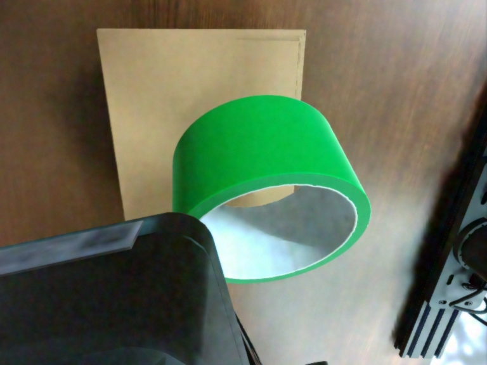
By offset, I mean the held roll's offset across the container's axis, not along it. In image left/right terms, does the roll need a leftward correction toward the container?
Yes
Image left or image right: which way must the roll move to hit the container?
Image left
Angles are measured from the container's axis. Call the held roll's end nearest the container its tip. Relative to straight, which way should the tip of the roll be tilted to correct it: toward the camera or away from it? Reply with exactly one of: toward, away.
away
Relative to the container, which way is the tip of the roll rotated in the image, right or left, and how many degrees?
Left, 5 degrees
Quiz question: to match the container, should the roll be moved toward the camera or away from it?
Away from it
